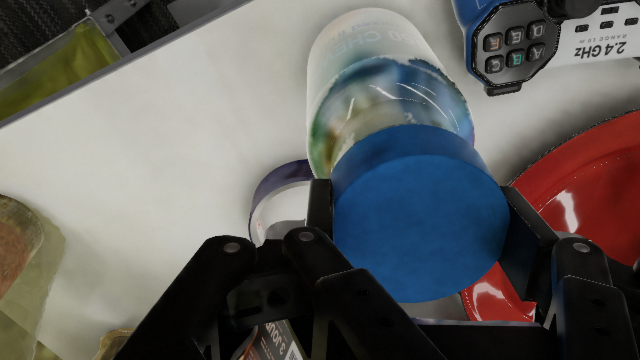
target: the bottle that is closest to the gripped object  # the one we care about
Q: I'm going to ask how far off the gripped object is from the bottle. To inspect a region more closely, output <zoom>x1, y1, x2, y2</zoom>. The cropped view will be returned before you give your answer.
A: <zoom>310, 90, 540, 320</zoom>
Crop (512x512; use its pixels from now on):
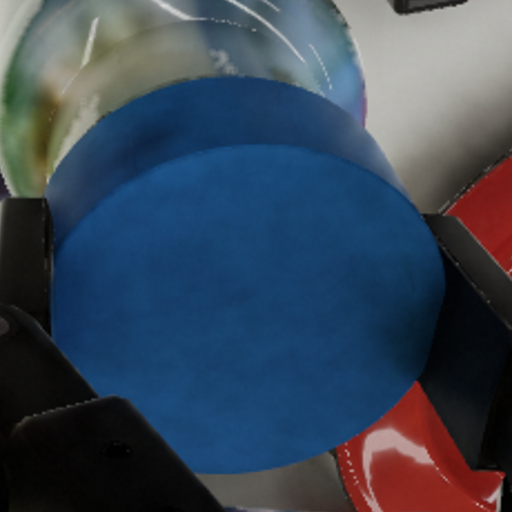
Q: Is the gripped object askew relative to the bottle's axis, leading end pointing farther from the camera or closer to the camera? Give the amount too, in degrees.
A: farther, 3°
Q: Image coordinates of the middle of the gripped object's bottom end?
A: (214, 244)
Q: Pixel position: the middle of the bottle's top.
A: (204, 213)
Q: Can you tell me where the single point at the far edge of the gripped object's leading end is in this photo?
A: (254, 378)
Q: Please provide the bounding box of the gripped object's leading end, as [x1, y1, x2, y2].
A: [33, 76, 400, 384]
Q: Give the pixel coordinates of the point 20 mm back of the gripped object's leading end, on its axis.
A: (236, 317)
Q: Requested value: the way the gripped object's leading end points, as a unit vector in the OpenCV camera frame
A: [0.01, -0.50, 0.86]
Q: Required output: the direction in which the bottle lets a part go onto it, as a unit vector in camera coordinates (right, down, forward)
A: [-0.02, -0.55, 0.84]
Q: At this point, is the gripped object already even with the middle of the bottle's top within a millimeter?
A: no
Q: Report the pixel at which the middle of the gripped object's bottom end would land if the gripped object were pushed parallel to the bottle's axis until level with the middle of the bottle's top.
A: (207, 220)
